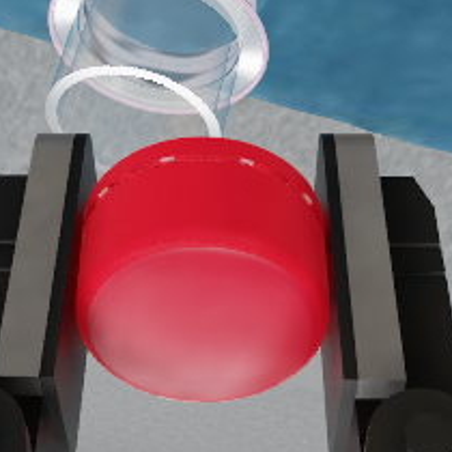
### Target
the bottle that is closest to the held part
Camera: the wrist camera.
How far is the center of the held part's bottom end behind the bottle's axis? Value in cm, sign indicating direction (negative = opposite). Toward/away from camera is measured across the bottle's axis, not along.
-0.20
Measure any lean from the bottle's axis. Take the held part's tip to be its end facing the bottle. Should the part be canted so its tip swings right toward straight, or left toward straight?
Right
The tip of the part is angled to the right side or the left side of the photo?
It is angled to the left side.
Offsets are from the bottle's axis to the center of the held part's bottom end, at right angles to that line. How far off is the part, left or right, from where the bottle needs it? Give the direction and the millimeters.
12.4 mm right
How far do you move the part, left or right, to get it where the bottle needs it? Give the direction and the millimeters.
12.4 mm left
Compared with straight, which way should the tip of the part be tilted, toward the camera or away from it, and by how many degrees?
Toward the camera, 14°
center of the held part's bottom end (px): (203, 227)
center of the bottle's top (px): (132, 127)
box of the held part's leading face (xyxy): [84, 135, 322, 308]
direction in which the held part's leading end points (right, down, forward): [0.02, -0.60, 0.80]
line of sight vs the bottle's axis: 53°
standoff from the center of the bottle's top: 1.44 cm
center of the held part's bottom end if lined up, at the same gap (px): (108, 212)
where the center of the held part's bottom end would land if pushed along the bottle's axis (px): (222, 140)
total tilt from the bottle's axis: 16°
